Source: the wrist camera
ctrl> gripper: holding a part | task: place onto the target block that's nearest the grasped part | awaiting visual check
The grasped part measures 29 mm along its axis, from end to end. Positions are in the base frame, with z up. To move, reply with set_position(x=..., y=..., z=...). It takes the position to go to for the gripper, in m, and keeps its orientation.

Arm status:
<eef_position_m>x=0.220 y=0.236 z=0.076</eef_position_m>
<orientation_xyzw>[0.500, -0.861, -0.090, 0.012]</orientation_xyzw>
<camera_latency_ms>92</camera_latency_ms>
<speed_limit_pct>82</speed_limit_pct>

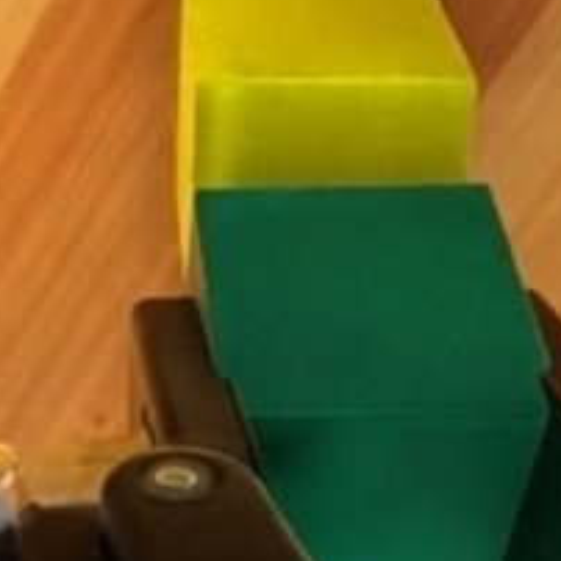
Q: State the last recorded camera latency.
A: 92 ms
